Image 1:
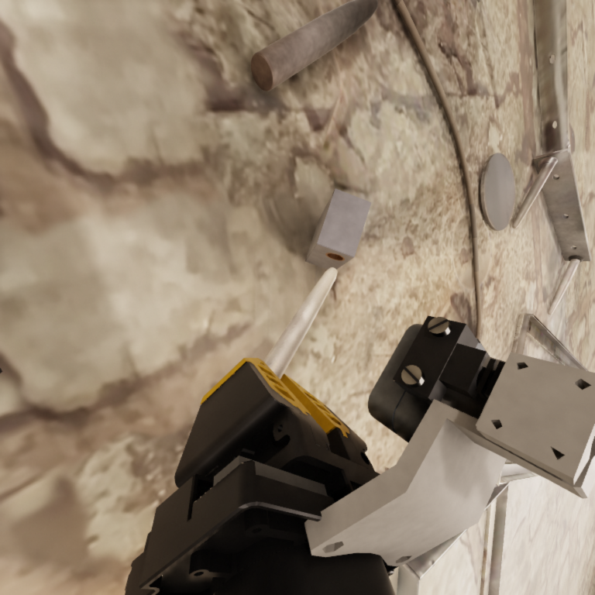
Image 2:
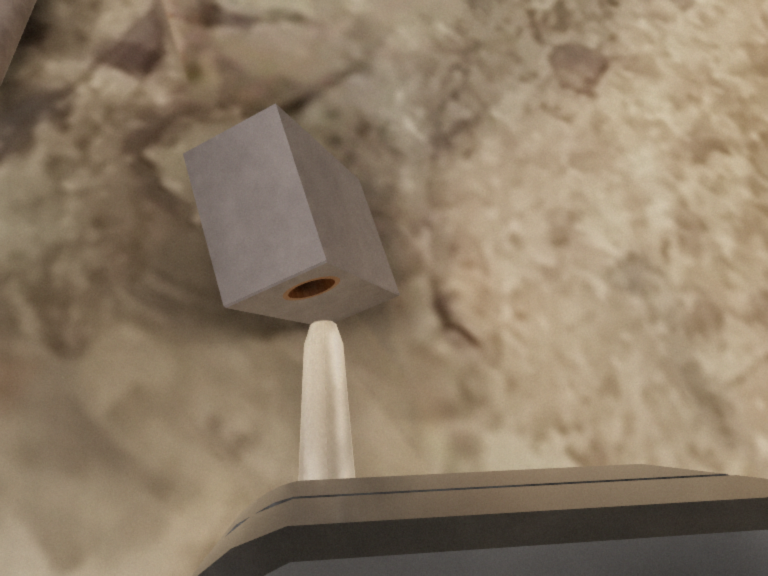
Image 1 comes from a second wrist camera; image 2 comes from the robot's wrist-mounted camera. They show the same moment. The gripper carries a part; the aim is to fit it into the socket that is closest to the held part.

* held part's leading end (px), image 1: (334, 269)
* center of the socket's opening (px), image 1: (335, 256)
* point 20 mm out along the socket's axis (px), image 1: (327, 281)
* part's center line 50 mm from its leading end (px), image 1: (298, 326)
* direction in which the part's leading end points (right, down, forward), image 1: [0.53, -0.82, 0.23]
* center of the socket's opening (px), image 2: (311, 288)
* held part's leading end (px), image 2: (323, 322)
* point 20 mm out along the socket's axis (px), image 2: (335, 364)
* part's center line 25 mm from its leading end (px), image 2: (325, 429)
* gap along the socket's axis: 10.1 mm
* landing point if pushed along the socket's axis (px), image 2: (311, 284)
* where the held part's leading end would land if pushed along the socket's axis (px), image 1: (338, 256)
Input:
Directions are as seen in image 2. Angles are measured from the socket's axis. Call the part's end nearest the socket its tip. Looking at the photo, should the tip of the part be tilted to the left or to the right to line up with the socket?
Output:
To the left.
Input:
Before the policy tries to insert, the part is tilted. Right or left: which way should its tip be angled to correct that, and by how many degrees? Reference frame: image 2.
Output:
Left, 16 degrees
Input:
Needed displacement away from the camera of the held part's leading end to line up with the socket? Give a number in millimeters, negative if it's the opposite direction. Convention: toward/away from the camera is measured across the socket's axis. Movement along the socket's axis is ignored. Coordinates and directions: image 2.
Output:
+3.6
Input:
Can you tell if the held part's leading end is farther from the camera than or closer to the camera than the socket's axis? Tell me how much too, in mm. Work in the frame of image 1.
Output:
closer, 2.9 mm
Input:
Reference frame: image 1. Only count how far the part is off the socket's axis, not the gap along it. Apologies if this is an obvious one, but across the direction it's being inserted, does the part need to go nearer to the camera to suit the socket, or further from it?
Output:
further
